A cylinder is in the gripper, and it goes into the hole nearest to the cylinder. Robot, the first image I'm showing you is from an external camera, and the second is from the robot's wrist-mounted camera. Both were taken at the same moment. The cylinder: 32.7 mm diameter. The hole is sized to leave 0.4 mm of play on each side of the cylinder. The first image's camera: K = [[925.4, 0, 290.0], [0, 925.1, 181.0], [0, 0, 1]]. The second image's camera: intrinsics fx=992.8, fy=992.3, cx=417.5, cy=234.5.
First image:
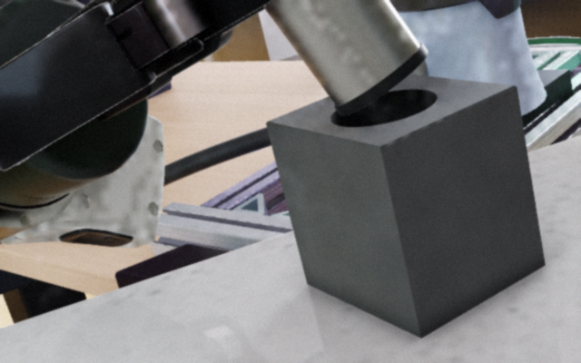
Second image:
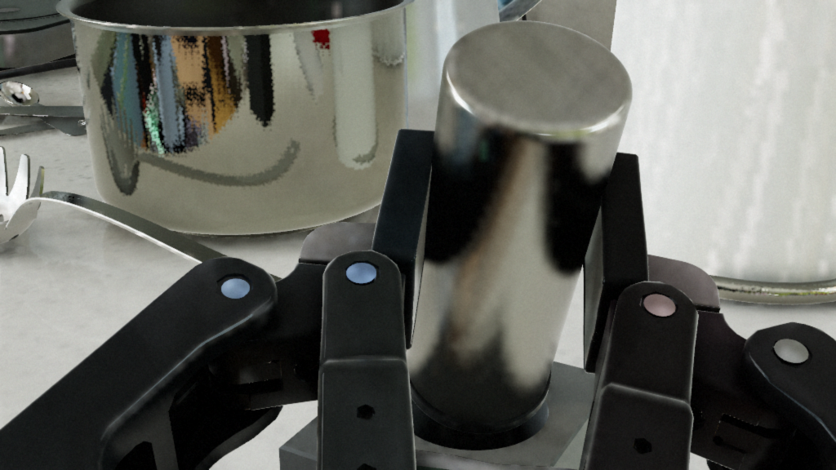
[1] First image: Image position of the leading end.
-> [384, 84]
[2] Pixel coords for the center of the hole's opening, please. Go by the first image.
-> [383, 107]
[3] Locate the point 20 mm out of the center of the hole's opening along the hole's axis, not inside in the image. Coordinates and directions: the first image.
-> [369, 45]
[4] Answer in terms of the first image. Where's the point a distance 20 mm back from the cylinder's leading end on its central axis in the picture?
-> [345, 31]
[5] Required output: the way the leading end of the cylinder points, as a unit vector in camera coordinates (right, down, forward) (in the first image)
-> [0.60, 0.79, 0.17]
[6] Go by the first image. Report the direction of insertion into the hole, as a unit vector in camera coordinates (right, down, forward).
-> [0.23, 0.91, 0.33]
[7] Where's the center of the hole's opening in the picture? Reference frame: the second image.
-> [472, 407]
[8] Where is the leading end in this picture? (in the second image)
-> [475, 371]
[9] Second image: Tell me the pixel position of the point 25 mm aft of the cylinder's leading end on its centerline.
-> [490, 298]
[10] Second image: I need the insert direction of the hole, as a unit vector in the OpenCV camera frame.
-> [0.00, 0.93, 0.37]
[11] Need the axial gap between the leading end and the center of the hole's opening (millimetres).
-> 8 mm
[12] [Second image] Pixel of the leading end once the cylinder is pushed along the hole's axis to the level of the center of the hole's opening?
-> [474, 401]
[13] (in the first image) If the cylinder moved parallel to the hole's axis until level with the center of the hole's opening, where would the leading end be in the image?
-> [389, 107]
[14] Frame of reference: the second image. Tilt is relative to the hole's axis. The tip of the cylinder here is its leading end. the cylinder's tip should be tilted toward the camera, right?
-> yes
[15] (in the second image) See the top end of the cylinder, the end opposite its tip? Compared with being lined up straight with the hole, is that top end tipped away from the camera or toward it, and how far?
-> Toward the camera, 23 degrees.
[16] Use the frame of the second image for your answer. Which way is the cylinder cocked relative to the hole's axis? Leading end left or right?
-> Left
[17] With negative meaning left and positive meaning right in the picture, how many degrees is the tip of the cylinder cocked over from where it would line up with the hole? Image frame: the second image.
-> -7°
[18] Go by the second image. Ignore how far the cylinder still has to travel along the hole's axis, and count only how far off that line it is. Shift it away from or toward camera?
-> Toward
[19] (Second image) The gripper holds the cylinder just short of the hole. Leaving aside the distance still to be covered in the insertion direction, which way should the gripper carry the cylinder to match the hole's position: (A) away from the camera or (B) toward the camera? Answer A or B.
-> B
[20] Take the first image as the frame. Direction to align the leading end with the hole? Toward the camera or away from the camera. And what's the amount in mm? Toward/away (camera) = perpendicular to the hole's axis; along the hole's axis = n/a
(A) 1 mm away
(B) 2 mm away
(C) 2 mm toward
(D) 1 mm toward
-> B
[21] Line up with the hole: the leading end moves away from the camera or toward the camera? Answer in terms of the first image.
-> Away
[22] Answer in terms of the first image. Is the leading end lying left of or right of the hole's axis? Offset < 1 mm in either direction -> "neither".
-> Right
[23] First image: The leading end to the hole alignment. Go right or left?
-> Left
